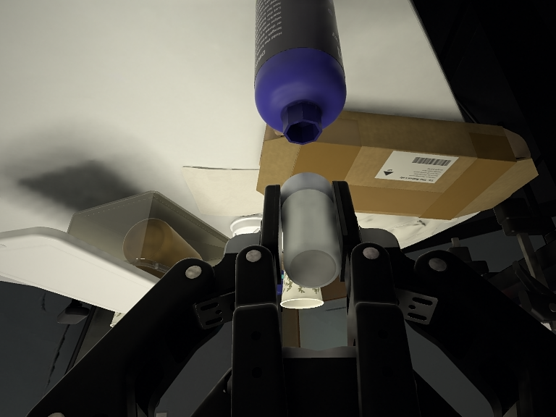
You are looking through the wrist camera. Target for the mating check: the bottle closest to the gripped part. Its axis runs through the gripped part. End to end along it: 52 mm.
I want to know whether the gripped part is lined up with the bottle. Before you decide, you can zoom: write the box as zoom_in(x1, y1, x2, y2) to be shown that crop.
zoom_in(120, 20, 450, 350)
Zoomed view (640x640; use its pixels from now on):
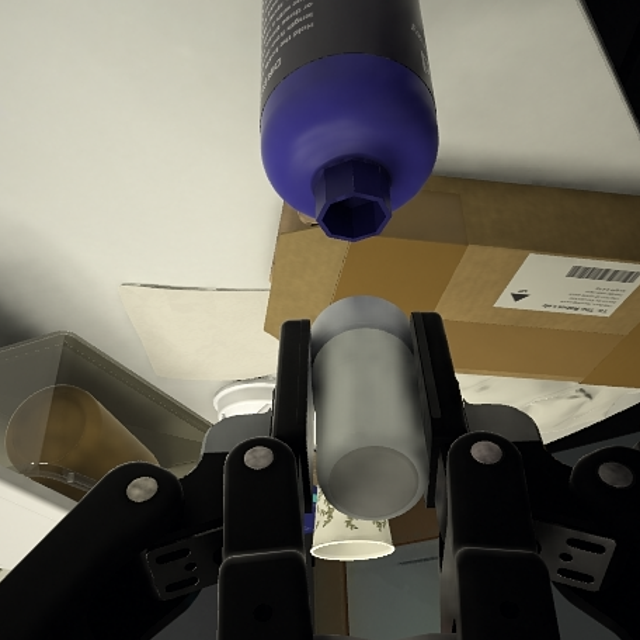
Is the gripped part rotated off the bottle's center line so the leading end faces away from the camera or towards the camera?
away
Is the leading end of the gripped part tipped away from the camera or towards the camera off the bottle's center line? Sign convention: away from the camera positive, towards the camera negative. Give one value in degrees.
34
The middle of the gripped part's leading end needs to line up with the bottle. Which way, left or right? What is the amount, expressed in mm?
right, 0.3 mm
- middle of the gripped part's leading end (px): (361, 343)
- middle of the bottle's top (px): (353, 218)
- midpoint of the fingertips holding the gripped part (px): (360, 351)
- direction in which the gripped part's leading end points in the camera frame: [0.03, -0.48, 0.88]
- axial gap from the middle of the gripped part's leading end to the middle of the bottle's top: 38.0 mm
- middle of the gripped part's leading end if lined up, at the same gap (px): (362, 345)
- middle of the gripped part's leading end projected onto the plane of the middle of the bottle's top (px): (352, 216)
